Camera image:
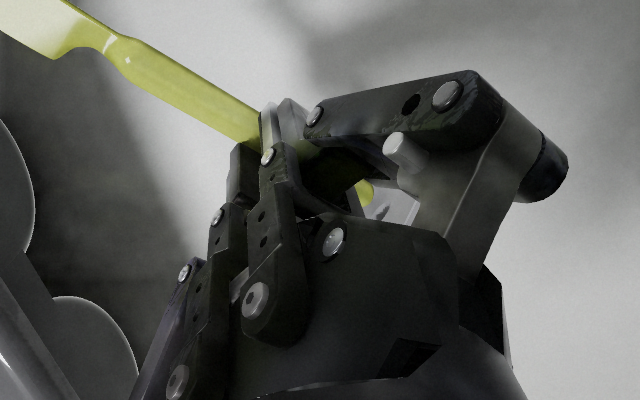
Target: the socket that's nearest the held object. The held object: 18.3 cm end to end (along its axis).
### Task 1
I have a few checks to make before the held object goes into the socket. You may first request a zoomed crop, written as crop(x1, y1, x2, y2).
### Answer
crop(320, 150, 420, 250)
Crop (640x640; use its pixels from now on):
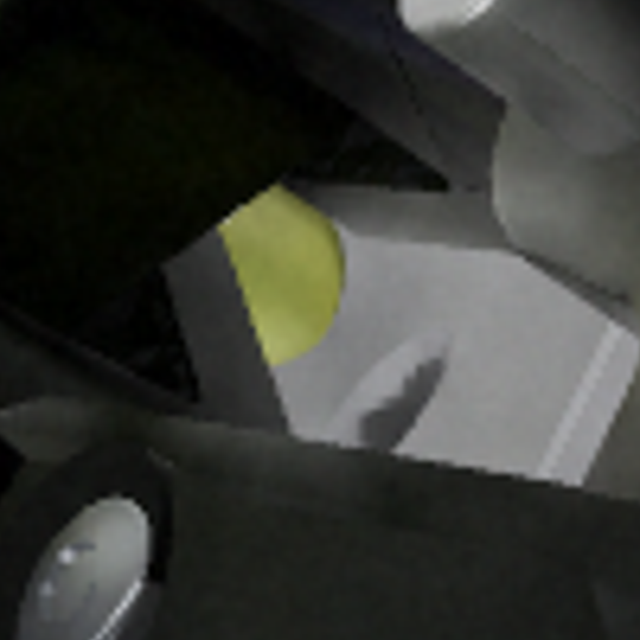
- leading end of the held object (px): (306, 312)
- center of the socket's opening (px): (373, 420)
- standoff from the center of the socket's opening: 6.8 mm
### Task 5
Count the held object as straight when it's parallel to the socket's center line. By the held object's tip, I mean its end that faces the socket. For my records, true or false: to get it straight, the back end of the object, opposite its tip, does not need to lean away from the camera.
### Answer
False
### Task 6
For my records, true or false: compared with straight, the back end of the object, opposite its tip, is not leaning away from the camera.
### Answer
True
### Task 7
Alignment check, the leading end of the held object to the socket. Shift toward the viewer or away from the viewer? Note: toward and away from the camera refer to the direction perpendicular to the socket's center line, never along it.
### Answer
toward
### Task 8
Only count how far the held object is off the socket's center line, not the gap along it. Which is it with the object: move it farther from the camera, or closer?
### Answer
Move it closer to the camera, 2.2 mm.
